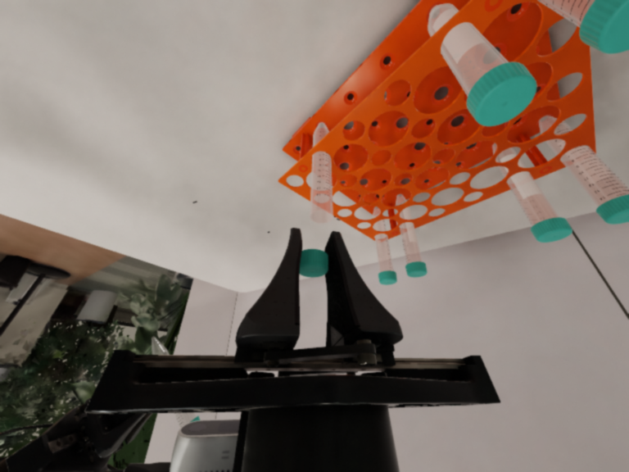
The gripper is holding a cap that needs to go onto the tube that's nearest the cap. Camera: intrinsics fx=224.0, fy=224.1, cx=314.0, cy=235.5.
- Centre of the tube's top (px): (321,216)
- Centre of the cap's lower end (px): (312,257)
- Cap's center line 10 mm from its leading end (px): (312,270)
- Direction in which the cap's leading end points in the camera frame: [0.00, -0.82, 0.57]
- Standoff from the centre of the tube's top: 29.6 mm
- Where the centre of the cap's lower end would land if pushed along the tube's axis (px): (313,221)
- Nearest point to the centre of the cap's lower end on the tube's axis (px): (320,253)
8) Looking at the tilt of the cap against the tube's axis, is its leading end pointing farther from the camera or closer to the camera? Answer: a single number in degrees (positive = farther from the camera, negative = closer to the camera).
3
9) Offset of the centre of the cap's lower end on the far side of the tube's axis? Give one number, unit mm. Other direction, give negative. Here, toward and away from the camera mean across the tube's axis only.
5.3
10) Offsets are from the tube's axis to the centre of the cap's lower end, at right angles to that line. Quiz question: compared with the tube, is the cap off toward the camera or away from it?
Away from it
